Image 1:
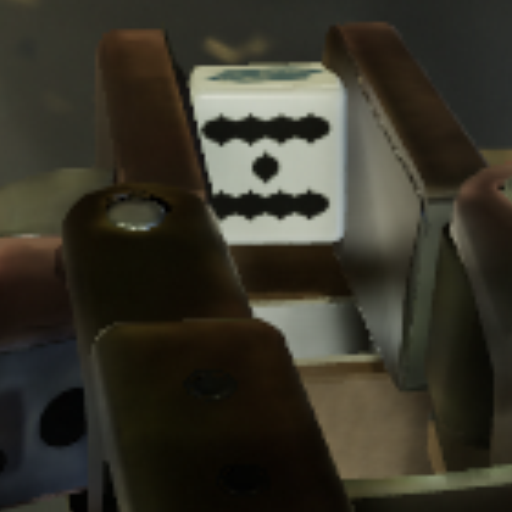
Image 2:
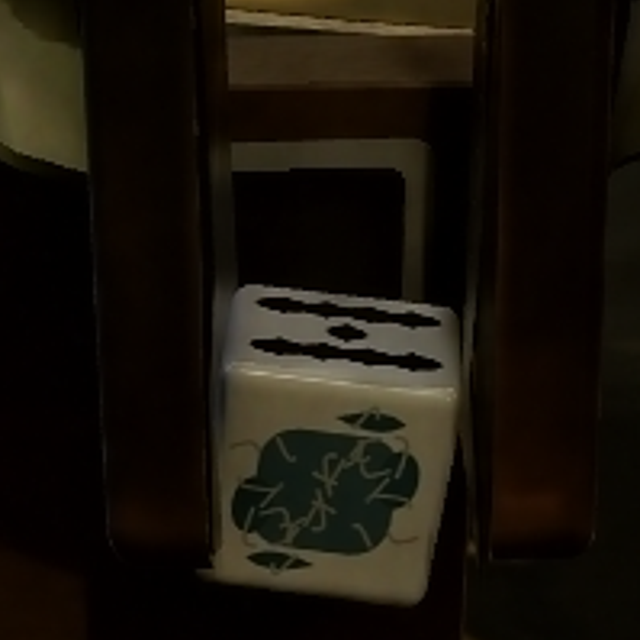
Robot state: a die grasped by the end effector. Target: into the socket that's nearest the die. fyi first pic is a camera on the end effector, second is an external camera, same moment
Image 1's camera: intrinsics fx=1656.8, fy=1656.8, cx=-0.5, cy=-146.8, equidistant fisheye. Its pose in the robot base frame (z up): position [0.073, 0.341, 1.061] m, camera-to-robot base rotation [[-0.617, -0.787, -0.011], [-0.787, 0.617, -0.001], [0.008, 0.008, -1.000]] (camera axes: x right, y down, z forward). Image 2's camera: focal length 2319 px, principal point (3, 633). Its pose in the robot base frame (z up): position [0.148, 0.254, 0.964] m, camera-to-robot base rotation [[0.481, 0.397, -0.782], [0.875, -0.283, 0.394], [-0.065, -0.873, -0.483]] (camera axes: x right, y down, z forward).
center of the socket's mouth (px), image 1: (308, 329)
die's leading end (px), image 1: (264, 227)
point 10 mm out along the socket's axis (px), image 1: (309, 234)
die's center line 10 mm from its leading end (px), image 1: (264, 131)
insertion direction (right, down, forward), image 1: [0.02, 1.00, 0.01]
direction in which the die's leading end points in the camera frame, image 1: [0.03, 1.00, 0.01]
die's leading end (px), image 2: (330, 397)
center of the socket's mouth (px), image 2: (280, 289)
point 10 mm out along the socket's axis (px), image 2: (274, 341)
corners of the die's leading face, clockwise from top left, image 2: (236, 273), (462, 304), (420, 516), (204, 485)
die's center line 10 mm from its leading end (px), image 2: (327, 456)
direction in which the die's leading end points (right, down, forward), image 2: [0.14, -0.48, 0.86]
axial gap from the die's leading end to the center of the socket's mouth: 9.9 mm
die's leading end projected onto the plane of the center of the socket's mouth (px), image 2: (332, 343)
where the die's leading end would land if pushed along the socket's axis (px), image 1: (263, 319)

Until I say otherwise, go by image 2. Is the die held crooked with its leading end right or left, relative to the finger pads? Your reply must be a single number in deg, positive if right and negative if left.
-0.7

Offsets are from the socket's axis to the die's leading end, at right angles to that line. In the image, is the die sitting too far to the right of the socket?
Yes

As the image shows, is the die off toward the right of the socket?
Yes

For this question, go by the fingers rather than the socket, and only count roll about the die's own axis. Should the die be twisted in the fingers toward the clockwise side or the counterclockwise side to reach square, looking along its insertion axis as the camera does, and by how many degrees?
the counterclockwise side, 9.7 degrees

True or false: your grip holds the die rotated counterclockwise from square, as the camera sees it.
False

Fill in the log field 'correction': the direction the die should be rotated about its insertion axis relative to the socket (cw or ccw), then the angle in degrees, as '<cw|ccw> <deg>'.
ccw 8.3

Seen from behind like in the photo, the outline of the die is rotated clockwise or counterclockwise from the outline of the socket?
clockwise

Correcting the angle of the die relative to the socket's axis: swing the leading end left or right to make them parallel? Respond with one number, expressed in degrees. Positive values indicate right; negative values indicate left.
0.4

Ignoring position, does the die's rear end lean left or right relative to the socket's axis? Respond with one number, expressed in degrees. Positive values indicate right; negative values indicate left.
0.4

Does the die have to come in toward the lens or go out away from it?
in

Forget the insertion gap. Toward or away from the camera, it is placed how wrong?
Too far away from the camera

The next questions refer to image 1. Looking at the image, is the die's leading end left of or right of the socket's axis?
left

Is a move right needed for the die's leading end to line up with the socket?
yes
